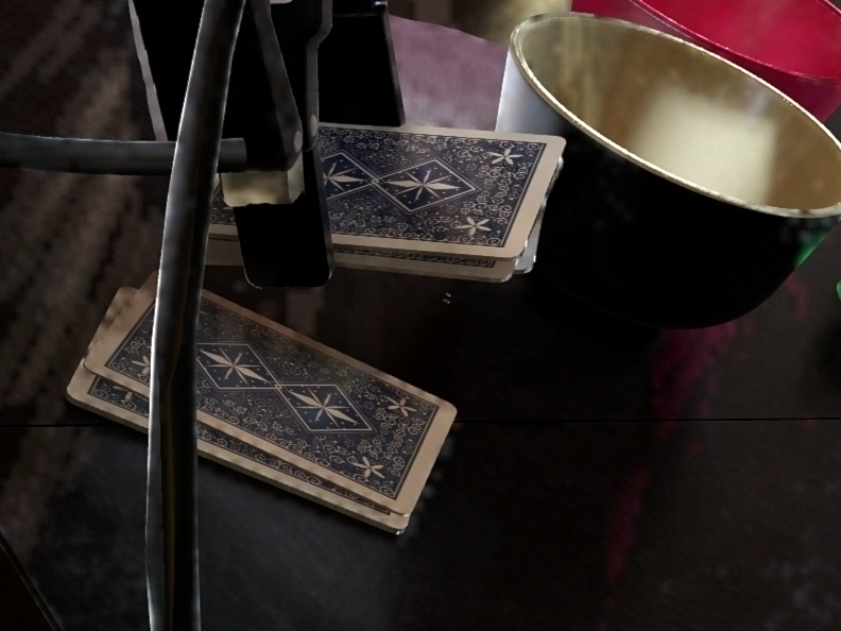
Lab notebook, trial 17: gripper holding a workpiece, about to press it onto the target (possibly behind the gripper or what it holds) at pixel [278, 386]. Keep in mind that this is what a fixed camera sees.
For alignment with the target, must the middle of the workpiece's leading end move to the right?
No
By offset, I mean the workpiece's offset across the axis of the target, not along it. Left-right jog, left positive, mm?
4 mm
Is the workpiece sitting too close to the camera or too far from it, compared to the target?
Too far
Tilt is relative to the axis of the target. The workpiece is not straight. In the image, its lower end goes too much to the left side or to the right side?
right
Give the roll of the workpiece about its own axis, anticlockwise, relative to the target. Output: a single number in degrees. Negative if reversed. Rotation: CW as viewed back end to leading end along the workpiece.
1
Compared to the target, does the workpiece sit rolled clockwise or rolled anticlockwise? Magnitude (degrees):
Anticlockwise, 1 degree
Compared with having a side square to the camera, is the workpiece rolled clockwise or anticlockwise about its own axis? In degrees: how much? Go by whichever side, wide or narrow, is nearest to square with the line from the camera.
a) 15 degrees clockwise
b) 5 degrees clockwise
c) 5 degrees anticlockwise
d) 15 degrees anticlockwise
a
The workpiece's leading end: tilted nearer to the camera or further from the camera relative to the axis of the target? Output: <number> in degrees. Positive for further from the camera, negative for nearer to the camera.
8
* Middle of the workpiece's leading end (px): [372, 206]
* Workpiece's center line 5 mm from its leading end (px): [371, 189]
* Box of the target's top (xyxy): [78, 265, 460, 517]
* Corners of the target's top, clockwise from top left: [156, 265], [460, 406], [410, 517], [78, 364]
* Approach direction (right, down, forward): [-0.39, 0.80, 0.45]
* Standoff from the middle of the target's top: 46 mm
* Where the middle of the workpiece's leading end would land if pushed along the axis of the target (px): [309, 352]
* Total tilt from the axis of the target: 25 degrees
